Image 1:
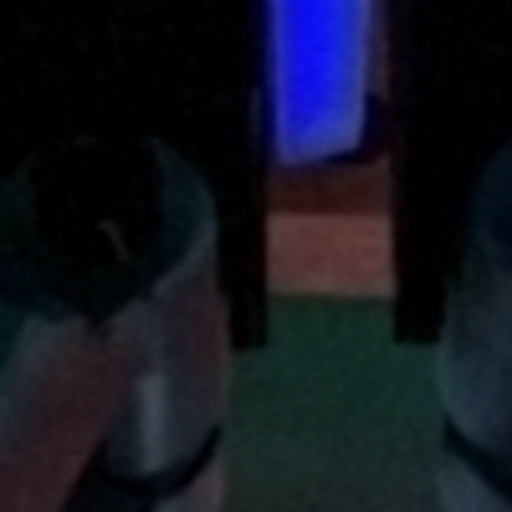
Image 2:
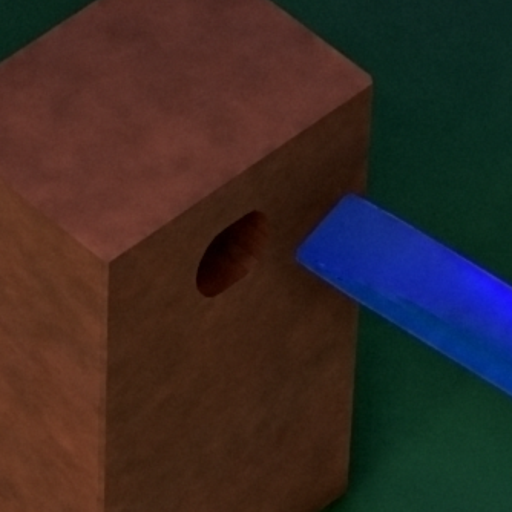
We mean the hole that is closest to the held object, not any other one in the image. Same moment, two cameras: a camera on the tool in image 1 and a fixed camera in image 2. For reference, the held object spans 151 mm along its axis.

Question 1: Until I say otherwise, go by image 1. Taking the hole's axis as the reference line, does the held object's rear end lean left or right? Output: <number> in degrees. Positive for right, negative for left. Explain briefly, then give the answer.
Leading end at [319, 154]
30 mm back along its center line: [320, 32]
If it were straight, that would be at [357, 30]
The difference has a component of 34.3 px left
At about 10.78 px/mm, that's 34.3 / 10.78 = 3.2 mm
Its rear end leans asin(3.2 / 30) = 6° that way, so its leading end points right
=> -6
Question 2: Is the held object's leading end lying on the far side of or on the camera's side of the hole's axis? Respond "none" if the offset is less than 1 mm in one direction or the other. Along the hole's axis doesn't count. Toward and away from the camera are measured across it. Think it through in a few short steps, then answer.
Image 1: leading end at [319, 154], hole at [351, 127]
Image 2: leading end at [321, 224], hole at [233, 254]
Let g be the gap along the axis, d the offset away from image 1's camera, and s the offset to the right in image 1
s ≈ -2.4 mm
In image 1 it looks -3.7 mm out along the axis: 0.42 g + 0.91 d + 0.01 s = -3.7
In image 2 it looks 4.7 mm out along the axis: 0.88 g + 0.31 d - 0.36 s = 4.7
Solving: g = 6.9 mm, d = -7.2 mm
=> camera's side
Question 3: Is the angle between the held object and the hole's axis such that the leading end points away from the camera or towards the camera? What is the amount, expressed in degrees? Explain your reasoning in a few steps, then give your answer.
If it were straight, the held object would be seen about 24° from end-on
It's seen about 22° from end-on
Its rear end leans 24 - 22 = 2° towards the camera, so its leading end points away from the camera
=> away, 2°
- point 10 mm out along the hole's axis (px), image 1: [363, 89]
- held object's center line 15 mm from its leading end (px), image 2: [450, 303]
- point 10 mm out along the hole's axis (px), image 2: [309, 313]
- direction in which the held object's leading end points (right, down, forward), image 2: [-0.77, -0.49, 0.40]
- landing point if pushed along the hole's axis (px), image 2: [268, 184]
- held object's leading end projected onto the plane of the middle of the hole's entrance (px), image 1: [311, 179]
